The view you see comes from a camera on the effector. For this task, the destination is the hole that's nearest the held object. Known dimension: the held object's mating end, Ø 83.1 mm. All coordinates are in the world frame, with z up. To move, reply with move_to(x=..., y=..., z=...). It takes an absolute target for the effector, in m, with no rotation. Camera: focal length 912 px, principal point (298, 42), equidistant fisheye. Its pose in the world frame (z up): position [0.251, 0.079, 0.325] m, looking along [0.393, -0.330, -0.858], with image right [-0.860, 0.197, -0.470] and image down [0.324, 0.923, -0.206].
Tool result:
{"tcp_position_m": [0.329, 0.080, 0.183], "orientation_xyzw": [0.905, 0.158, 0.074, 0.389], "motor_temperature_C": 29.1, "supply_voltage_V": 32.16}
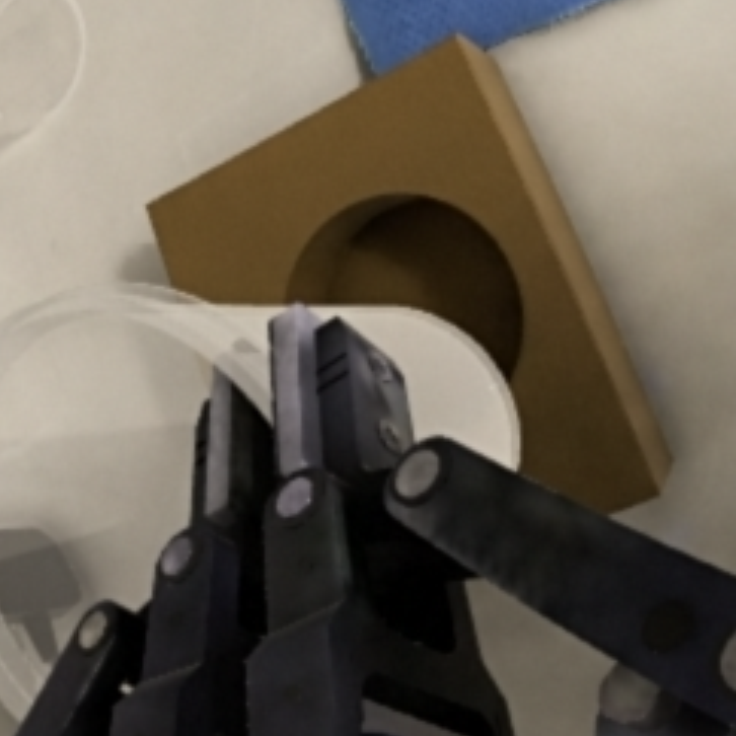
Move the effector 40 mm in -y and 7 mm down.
move_to(x=0.329, y=0.040, z=0.176)
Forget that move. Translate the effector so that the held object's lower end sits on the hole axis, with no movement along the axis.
move_to(x=0.330, y=0.046, z=0.183)
